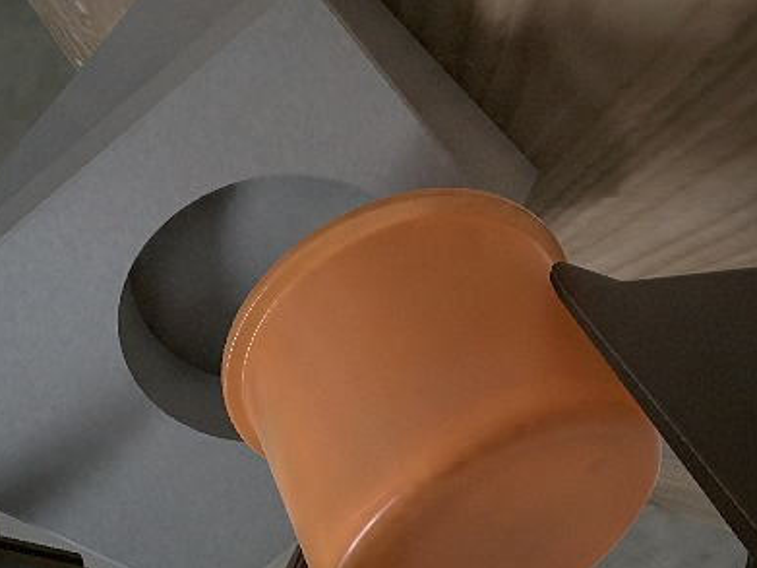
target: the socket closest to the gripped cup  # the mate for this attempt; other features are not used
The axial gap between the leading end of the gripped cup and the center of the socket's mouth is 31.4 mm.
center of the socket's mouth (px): (288, 319)
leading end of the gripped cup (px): (410, 344)
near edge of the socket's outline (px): (234, 182)
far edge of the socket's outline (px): (332, 428)
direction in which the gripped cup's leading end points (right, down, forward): [-0.39, -0.53, 0.75]
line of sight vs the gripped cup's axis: 48°
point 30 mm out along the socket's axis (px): (308, 408)
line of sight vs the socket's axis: 32°
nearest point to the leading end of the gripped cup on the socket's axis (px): (309, 413)
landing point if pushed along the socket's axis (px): (370, 264)

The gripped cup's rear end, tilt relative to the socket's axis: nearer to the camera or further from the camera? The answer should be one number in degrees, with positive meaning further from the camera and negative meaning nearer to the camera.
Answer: +10

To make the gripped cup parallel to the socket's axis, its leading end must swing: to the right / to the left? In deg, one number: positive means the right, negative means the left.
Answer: +2

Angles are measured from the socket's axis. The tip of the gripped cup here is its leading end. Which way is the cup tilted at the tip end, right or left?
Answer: Left

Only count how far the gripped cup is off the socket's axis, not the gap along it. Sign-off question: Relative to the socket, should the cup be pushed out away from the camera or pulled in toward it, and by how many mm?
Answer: Out away from the camera, 6 mm

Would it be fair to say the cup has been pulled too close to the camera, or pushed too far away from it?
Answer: pulled

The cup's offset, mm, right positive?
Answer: 20 mm

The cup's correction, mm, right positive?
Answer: -20 mm
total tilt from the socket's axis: 10°
